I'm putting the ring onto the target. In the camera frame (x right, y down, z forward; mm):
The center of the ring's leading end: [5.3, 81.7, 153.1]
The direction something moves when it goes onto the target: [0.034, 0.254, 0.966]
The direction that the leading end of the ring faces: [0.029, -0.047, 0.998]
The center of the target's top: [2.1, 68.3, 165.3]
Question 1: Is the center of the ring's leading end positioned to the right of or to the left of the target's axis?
Right
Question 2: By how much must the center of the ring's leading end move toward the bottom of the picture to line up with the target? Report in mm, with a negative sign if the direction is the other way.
-16
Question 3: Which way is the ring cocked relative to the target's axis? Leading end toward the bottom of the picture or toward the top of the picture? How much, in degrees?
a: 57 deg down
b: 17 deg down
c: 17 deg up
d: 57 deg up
c
